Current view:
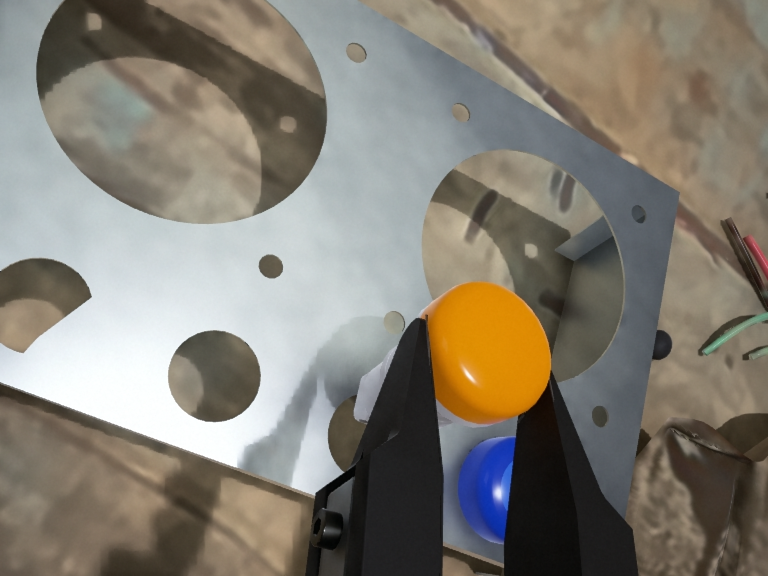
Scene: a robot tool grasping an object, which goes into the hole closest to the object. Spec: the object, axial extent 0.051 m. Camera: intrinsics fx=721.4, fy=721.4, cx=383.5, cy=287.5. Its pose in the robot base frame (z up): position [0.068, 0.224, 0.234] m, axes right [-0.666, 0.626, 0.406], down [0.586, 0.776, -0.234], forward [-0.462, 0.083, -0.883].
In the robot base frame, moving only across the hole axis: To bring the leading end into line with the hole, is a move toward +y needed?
yes
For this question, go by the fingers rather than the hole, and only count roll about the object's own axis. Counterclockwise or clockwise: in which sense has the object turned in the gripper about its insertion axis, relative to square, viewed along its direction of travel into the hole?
Clockwise
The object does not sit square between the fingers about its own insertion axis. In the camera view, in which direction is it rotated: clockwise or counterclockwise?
Clockwise
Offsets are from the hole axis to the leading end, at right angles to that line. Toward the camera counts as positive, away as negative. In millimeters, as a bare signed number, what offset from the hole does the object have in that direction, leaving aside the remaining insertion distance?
-1
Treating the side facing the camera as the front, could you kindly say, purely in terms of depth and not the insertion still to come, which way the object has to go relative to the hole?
Toward the front
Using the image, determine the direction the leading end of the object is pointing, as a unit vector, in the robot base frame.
[0.17, 0.07, -0.98]
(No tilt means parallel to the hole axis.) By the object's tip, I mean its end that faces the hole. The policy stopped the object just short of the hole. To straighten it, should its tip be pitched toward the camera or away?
Its tip should be pitched away from the camera.
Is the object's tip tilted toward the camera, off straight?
Yes.
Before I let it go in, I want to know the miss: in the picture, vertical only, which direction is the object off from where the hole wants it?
Up
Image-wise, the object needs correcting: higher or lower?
Lower
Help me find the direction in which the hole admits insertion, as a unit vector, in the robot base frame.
[0.00, 0.00, -1.00]
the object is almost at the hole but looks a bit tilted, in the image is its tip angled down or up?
its tip is angled down.
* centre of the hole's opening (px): (368, 436)
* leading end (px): (379, 407)
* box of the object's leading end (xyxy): [349, 376, 407, 439]
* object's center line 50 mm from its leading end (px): (502, 340)
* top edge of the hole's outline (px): (361, 393)
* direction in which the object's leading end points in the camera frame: [-0.47, 0.38, 0.80]
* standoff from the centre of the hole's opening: 8 mm
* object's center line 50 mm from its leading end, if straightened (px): (490, 383)
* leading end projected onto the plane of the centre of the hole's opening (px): (367, 410)
